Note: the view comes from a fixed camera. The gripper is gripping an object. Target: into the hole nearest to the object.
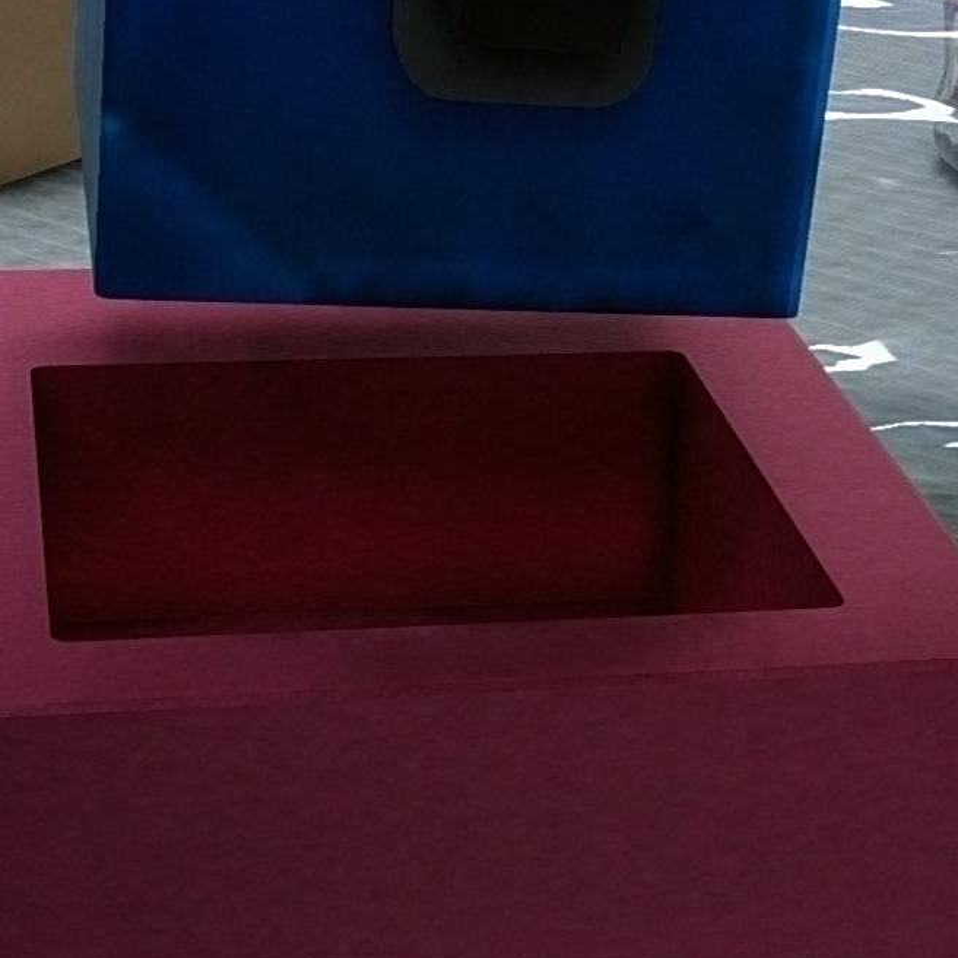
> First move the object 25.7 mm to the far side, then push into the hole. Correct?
Not yet. That move goes the wrong way. Tilt the object's tail end 3.4° left and 3.8° to the far side, pivoting on its lower end. Shift the object 25.7 mm to the near side. Then guide it straight in.
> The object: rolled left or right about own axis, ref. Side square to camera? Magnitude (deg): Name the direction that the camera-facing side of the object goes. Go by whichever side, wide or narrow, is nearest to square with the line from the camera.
Right, 8.8°
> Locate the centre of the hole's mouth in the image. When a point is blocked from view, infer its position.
(408, 477)
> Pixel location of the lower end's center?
(413, 184)
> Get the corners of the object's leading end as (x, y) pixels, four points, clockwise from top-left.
(72, 66), (665, 94), (801, 319), (94, 299)
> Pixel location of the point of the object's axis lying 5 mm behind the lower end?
(417, 137)
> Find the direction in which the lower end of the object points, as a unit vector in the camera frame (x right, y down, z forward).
[-0.12, 0.90, 0.41]
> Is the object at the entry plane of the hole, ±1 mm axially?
No
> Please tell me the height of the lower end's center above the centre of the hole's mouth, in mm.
21.2 mm
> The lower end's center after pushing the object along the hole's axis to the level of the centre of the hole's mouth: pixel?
(409, 385)
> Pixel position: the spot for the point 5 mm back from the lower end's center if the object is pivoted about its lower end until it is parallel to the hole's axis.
(414, 135)
